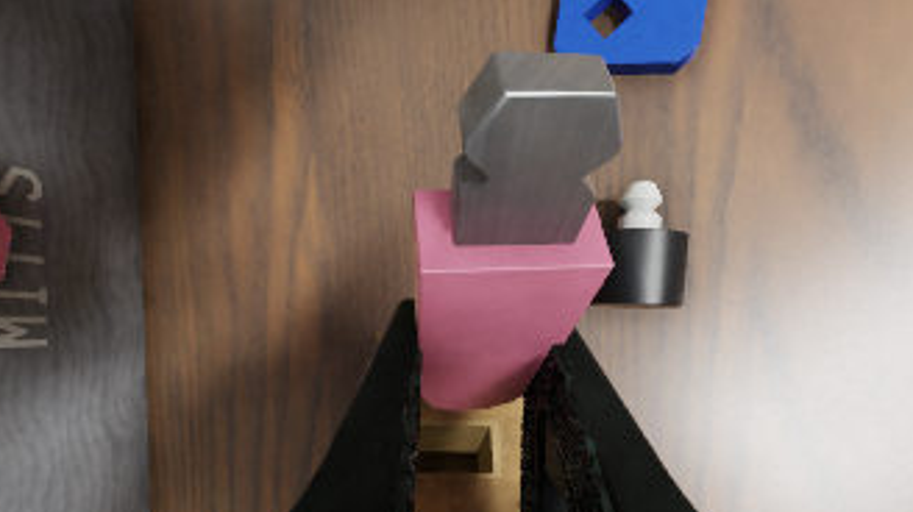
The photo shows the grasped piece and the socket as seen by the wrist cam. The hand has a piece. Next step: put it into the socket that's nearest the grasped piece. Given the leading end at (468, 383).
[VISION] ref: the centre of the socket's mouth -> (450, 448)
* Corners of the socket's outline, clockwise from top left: (408, 424), (490, 425), (493, 473), (406, 473)
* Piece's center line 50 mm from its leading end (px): (527, 172)
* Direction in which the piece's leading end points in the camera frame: [-0.10, 0.44, 0.89]
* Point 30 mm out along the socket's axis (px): (464, 402)
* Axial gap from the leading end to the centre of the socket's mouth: 31 mm
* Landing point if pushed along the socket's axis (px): (453, 434)
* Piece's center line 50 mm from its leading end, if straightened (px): (536, 156)
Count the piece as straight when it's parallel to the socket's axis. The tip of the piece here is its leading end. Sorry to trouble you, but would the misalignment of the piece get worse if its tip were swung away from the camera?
Yes
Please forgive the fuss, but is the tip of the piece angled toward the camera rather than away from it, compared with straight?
No
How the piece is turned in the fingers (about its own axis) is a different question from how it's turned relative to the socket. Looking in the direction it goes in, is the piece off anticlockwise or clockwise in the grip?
anticlockwise
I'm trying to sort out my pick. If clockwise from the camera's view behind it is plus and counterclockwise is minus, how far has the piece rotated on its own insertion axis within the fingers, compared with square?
-8°
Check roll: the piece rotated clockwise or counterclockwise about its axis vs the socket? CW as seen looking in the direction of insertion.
Counterclockwise
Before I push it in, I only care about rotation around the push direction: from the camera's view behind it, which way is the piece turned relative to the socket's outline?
Counterclockwise
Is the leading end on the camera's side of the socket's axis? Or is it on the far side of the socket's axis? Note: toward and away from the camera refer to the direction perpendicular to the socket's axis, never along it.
Far side
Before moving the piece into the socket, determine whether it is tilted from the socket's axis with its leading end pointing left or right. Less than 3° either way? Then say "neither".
neither
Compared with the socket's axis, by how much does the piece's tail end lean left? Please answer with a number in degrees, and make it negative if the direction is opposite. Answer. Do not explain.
0
